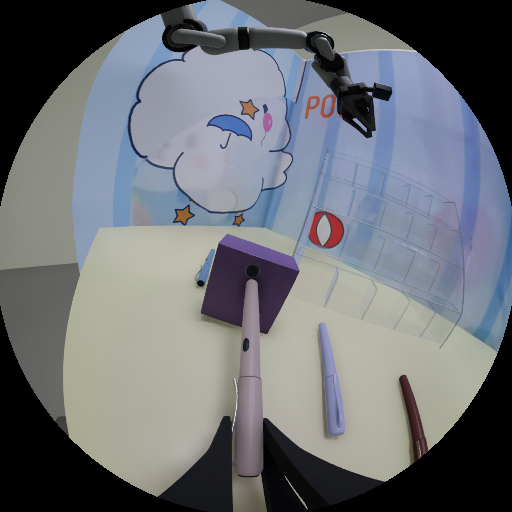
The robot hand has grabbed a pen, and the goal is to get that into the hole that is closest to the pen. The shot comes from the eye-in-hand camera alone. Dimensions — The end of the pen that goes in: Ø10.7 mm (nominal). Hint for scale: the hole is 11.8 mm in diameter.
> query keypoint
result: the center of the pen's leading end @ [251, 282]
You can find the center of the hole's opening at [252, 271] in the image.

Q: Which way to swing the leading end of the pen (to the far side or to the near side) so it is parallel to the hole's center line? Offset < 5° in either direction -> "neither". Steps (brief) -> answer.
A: Leading end at [251, 282]
50 mm back along its center line: [250, 330]
If it were straight, that would be at [246, 319]
The difference has a component of 12.0 px to the far side
At about 1.13 px/mm, that's 12.0 / 1.13 = 10.6 mm
Its tail end leans asin(10.6 / 50) = 12° that way, so its leading end points to the near side
=> Far side
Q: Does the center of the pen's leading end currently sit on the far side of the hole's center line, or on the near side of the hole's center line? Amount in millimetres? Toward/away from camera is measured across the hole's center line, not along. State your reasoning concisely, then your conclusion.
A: Leading end at [251, 282], hole at [252, 271]
Gap along the axis ≈ 3.1 mm
Pushed straight in, it lands at [252, 280]
Its miss has a component of 9.7 px to the far side
Scale that way ≈ 1.03 px/mm
Offset = 9.7 / 1.03 = 9.4 mm
=> Far side, 9.4 mm
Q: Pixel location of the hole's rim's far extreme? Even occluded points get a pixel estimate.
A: [251, 277]
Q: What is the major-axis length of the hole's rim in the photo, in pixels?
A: 14 px
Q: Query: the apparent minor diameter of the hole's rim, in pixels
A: 12 px
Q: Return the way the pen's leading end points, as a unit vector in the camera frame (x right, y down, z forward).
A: [0.00, -0.53, 0.85]
